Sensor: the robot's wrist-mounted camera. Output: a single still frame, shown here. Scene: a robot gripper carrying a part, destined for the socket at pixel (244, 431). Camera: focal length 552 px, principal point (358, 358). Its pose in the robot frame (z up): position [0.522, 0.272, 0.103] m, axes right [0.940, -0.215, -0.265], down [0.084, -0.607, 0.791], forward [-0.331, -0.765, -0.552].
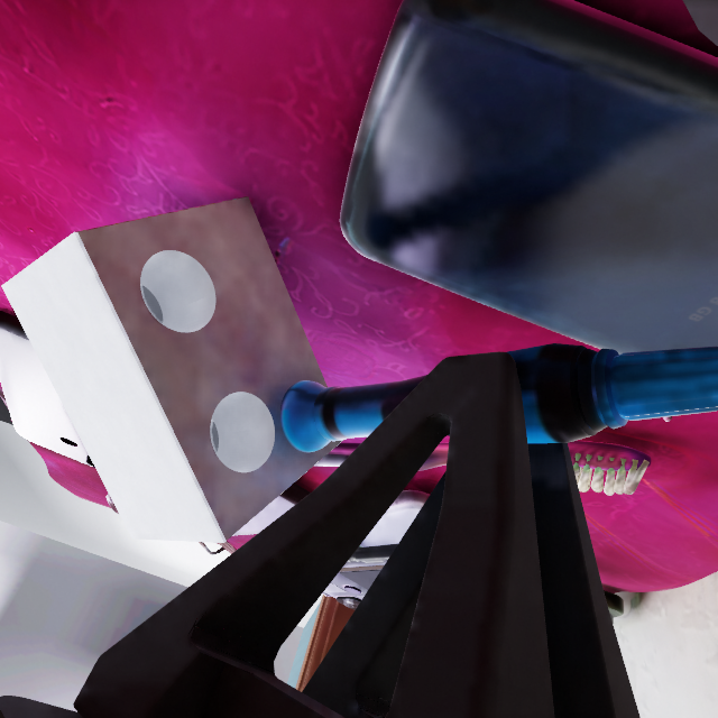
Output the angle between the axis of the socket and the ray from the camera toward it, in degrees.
39 deg

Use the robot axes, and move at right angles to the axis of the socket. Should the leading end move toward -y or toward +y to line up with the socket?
+y

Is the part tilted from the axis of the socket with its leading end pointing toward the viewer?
no

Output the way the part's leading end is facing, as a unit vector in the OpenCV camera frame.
[-0.75, 0.13, 0.65]

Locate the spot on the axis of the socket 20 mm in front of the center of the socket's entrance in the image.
(305, 422)

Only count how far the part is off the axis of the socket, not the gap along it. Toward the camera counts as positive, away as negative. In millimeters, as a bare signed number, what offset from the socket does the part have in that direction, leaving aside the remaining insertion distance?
-15.9

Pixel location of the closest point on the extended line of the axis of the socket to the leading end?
(256, 429)

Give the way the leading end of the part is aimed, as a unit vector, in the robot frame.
[-0.91, -0.42, -0.06]

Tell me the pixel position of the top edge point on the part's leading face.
(301, 380)

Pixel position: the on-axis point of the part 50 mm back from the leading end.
(488, 399)

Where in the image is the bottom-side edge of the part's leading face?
(310, 452)

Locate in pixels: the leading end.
(305, 416)

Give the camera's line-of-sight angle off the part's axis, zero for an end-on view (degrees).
43 deg

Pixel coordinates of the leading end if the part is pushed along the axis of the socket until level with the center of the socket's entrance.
(293, 418)

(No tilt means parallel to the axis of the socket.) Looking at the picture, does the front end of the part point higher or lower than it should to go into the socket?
higher

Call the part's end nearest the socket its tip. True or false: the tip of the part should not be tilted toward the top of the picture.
True

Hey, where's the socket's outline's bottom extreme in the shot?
(249, 471)

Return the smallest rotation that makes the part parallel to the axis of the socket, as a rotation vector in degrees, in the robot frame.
[-1, 3, 0]

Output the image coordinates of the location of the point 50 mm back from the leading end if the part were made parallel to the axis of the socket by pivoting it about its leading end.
(490, 385)
